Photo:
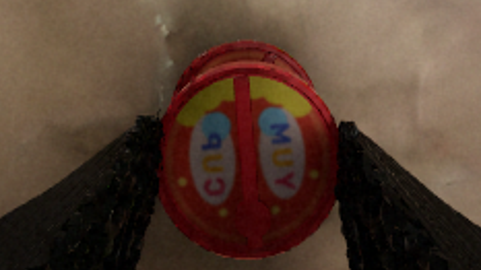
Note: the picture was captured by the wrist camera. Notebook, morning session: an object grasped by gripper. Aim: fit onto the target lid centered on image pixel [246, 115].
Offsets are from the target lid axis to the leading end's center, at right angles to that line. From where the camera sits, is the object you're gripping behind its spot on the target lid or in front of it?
Behind
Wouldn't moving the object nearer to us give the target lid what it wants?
Yes
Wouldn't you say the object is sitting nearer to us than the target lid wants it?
No
